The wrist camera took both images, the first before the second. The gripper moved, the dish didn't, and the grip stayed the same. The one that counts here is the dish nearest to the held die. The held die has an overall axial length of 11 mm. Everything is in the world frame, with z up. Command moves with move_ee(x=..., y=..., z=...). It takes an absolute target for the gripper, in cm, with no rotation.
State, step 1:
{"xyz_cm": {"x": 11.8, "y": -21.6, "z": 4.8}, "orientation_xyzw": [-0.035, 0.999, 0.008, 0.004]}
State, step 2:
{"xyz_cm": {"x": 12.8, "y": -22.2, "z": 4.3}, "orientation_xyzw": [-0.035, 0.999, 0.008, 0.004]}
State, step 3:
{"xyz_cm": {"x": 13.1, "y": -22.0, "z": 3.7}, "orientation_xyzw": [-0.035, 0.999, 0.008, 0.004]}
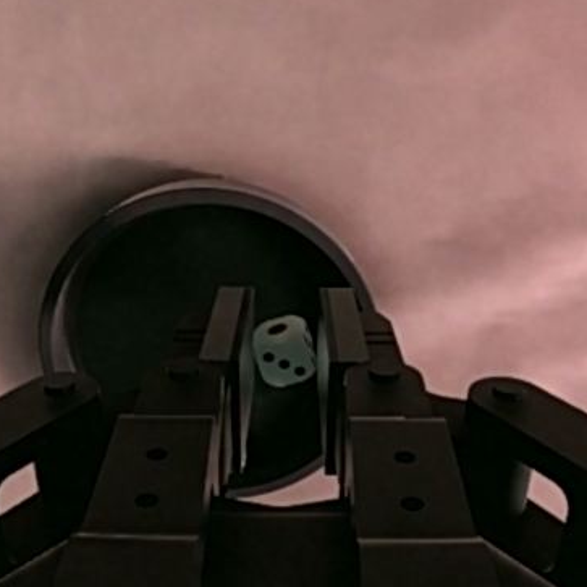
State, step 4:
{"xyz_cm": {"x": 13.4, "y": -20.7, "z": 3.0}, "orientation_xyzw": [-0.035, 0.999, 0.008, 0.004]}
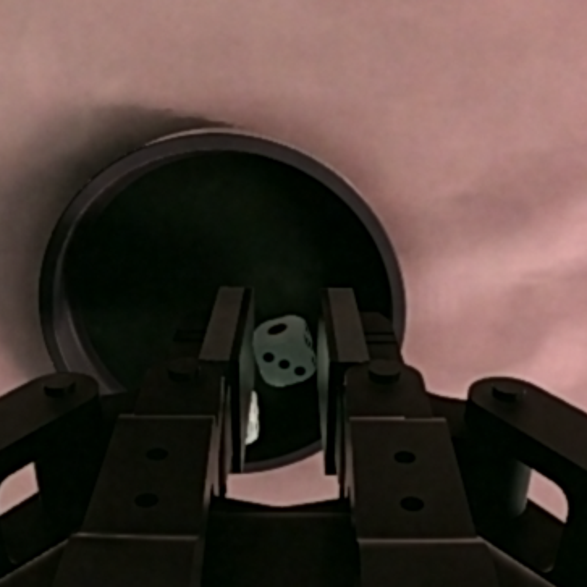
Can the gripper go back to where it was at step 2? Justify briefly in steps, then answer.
Now at {"x": 13.4, "y": -20.7, "z": 3.0}
Move by {"x": -0.6, "y": -1.5, "z": 1.3}
x: 13.4 - 0.6 = 12.8
y: -20.7 - 1.5 = -22.2
z: 3.0 + 1.3 = 4.3
Answer: move_ee(x=12.8, y=-22.2, z=4.3)

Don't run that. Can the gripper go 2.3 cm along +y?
move_ee(x=13.4, y=-18.4, z=3.0)
